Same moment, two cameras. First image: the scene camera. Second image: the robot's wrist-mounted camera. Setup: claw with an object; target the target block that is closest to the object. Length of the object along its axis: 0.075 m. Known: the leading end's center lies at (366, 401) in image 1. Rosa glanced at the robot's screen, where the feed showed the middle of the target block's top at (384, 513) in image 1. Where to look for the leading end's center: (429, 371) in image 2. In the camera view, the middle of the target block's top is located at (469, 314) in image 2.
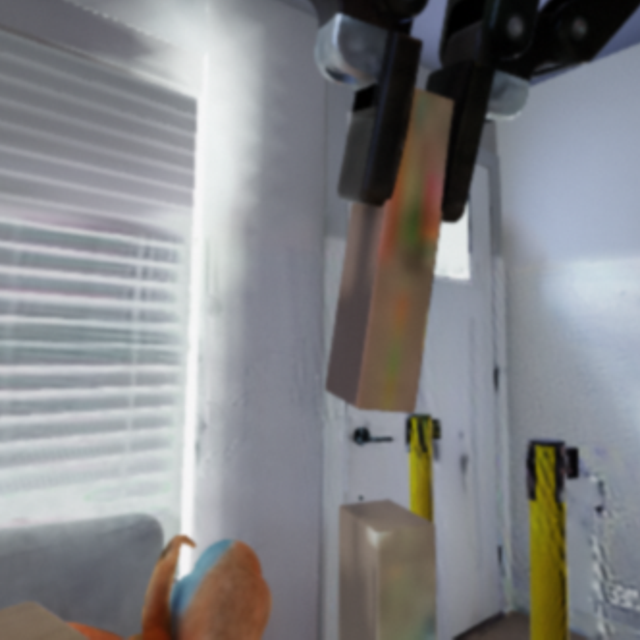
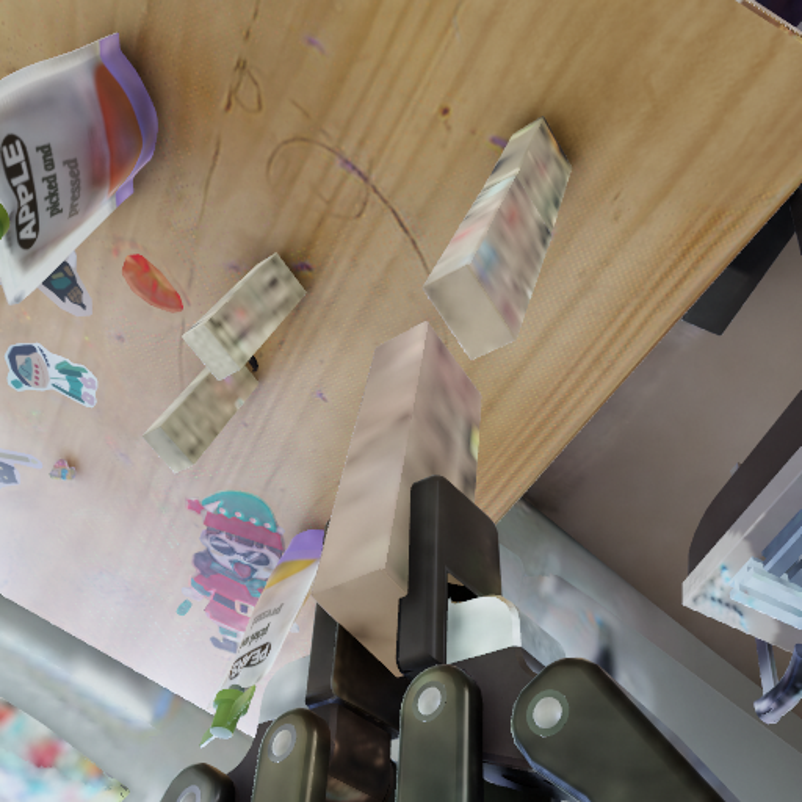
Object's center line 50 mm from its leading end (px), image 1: (395, 205)
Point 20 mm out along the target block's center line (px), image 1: (383, 430)
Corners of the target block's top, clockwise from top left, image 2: (420, 287), (467, 262), (517, 340), (470, 362)
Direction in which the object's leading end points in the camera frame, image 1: [-0.15, 0.99, -0.05]
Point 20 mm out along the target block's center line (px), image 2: (452, 351)
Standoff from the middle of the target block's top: 27.2 mm
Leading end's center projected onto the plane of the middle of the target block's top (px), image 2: (454, 318)

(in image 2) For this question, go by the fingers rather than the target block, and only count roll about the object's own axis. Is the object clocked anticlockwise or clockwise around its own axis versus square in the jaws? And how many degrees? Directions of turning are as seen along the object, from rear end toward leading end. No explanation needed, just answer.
Clockwise, 1°

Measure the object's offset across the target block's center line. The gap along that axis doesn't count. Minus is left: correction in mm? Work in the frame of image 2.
3.0 mm

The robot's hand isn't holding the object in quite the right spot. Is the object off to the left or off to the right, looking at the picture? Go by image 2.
It's off to the left.
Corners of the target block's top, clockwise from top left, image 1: (337, 504), (389, 498), (436, 523), (377, 532)

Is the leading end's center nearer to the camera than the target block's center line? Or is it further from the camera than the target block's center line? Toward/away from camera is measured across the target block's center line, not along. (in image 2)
Further

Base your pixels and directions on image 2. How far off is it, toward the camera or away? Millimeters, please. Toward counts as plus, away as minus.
-3.2 mm
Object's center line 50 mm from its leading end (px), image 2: (406, 518)

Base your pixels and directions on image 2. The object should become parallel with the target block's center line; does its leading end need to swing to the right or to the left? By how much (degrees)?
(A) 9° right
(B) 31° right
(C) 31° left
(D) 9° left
A

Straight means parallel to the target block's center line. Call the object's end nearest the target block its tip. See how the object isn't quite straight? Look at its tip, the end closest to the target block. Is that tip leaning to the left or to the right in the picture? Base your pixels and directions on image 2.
Left
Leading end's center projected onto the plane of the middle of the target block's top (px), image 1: (367, 514)

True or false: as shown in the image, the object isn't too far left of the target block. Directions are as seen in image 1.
False

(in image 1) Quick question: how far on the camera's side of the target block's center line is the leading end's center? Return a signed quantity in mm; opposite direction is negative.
1.2

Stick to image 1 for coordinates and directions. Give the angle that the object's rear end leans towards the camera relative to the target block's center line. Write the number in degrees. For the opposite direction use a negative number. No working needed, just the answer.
4

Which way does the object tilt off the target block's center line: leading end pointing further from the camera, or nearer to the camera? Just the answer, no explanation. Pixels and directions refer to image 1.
Further
